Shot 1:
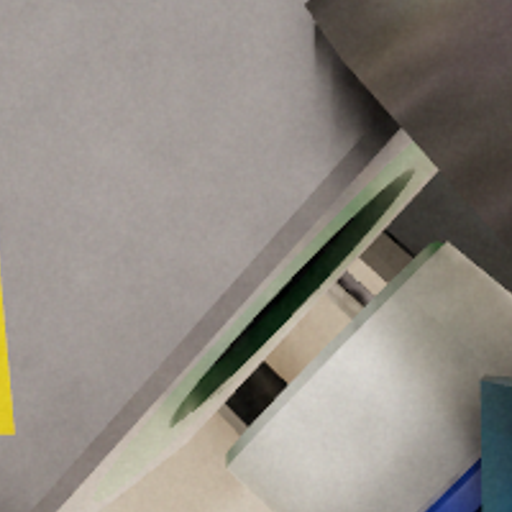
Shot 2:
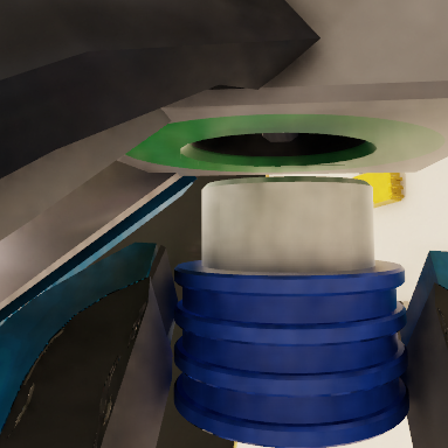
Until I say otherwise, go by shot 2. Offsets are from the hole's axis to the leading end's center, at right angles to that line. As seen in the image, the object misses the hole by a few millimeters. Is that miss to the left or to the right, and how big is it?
To the right, 2 mm

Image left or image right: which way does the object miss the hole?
Image right

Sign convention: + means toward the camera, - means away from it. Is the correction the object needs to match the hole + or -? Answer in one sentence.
The correction is +.

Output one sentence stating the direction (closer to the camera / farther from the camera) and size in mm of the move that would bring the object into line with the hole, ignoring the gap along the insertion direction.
Move it 2 mm closer to the camera.

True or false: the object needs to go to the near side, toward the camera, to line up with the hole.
True
